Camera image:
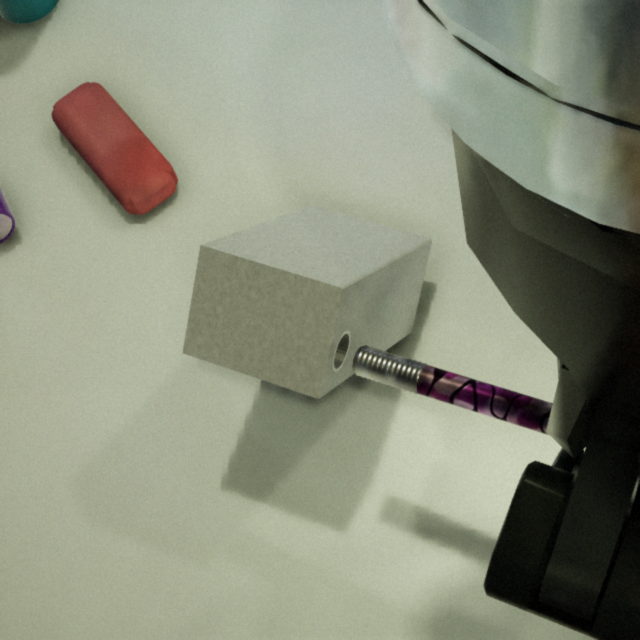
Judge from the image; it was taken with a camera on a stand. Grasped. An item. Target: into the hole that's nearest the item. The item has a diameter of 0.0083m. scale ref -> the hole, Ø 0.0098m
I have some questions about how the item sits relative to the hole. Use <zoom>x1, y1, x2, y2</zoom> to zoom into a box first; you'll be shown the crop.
<zoom>250, 270, 440, 460</zoom>
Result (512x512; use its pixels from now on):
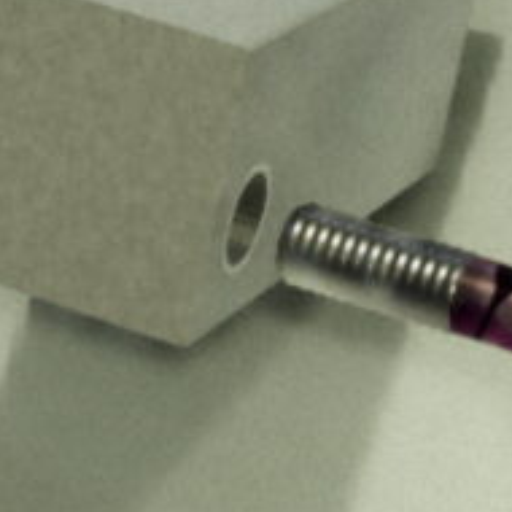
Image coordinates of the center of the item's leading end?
(292, 240)
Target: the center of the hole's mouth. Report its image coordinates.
(246, 218)
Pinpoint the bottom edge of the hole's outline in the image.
(231, 266)
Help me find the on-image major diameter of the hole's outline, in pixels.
99
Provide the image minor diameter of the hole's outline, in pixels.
29
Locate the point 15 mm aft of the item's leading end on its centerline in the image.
(431, 284)
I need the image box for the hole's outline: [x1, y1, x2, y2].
[226, 171, 267, 265]
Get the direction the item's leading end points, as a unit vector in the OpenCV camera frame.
[-0.88, -0.27, 0.39]
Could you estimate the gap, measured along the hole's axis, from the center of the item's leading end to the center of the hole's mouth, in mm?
6.6
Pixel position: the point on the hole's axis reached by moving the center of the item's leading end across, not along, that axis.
(307, 238)
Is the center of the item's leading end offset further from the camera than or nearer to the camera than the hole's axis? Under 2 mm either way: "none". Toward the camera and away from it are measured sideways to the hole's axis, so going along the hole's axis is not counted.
nearer
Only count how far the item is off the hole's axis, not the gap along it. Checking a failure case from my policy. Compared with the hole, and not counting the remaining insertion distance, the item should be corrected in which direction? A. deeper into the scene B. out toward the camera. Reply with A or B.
A
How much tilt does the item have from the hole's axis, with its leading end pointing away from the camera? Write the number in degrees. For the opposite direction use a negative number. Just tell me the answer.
5
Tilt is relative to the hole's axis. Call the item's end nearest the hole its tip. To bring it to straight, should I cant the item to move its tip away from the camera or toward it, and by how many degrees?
Tip toward the camera, 5°
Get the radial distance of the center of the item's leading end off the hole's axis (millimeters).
5.1
